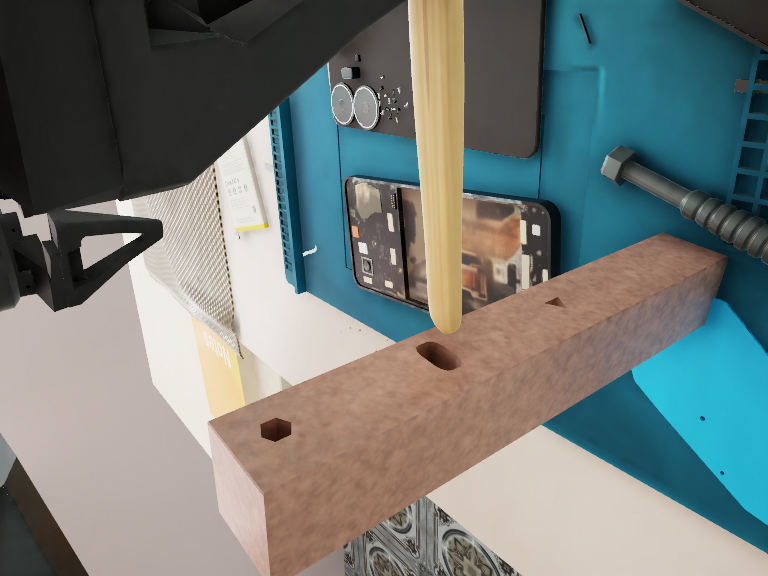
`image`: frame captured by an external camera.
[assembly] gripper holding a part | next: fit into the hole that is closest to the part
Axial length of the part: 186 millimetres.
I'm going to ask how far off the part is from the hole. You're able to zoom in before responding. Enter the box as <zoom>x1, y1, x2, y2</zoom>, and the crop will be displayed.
<zoom>330, 230, 510, 410</zoom>
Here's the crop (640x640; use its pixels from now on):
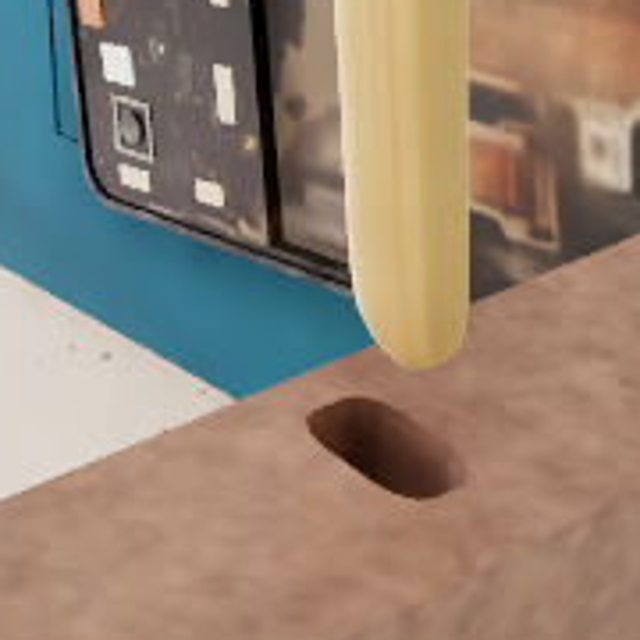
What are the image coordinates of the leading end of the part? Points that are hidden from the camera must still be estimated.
(410,358)
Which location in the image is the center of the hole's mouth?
(388,446)
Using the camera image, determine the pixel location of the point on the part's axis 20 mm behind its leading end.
(403,126)
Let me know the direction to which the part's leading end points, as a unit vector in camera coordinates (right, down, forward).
[0.08, 0.83, 0.55]
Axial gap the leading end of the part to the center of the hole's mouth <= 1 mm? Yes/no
No
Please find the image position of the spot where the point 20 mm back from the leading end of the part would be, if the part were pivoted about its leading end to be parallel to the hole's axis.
(434,114)
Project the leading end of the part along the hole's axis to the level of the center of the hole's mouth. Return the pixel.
(404,423)
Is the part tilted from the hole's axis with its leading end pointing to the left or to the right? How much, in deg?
Right, 6 degrees
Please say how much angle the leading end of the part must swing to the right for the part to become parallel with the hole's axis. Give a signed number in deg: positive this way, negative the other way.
-6
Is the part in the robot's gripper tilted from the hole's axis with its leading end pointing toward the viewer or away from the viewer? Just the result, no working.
Away
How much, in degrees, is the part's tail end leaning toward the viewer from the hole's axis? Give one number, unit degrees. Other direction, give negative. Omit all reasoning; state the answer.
5
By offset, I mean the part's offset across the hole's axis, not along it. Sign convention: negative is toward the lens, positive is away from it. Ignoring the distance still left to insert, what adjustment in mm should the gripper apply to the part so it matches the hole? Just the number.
-3.2
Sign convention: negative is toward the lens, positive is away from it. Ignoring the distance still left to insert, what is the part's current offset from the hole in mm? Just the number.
3.2
